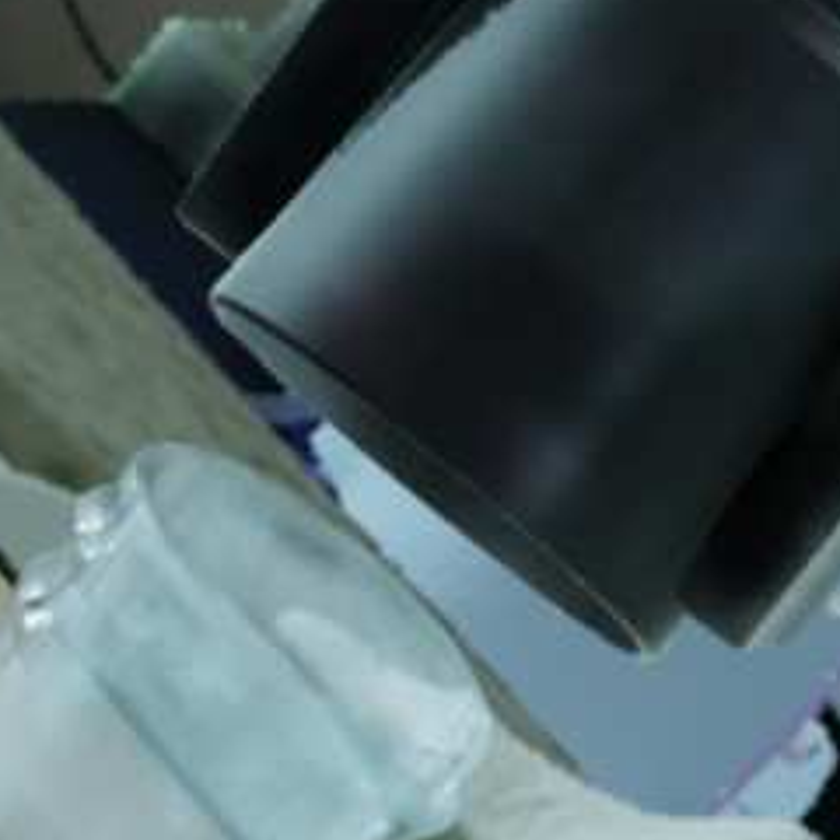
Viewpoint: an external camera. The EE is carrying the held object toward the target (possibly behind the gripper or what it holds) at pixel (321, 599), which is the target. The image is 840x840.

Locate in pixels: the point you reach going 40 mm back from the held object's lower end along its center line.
(771,66)
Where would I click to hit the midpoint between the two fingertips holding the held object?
(471,451)
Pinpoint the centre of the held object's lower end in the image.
(426,483)
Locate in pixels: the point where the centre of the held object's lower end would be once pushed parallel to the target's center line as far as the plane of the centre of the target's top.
(332,591)
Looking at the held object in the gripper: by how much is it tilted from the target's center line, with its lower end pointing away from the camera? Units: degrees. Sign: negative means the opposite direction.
-21
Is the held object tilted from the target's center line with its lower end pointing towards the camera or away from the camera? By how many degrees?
towards, 21°
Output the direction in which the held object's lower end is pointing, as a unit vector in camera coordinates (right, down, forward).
[-0.64, 0.77, 0.02]
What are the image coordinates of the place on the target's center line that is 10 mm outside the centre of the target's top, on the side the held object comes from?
(406,502)
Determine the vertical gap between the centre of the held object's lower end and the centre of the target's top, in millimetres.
11 mm
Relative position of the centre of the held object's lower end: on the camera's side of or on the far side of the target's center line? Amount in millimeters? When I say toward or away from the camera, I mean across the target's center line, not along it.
far side, 3 mm
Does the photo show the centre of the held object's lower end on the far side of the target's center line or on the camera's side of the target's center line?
far side
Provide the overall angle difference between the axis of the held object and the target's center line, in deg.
21°
